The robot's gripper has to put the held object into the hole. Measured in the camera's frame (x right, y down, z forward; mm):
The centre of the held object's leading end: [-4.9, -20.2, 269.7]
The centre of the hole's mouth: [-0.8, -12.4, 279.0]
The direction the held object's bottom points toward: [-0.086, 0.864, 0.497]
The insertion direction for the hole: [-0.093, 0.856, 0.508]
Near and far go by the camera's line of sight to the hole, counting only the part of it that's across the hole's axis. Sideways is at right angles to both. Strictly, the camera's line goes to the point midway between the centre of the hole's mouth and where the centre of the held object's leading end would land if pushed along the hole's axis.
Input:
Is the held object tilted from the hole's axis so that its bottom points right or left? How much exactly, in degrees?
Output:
0°
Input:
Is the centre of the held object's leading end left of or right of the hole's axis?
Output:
left
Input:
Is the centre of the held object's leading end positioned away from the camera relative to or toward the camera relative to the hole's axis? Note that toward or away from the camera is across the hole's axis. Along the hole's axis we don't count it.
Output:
toward
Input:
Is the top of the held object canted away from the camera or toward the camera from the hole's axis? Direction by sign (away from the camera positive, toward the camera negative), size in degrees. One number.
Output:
1
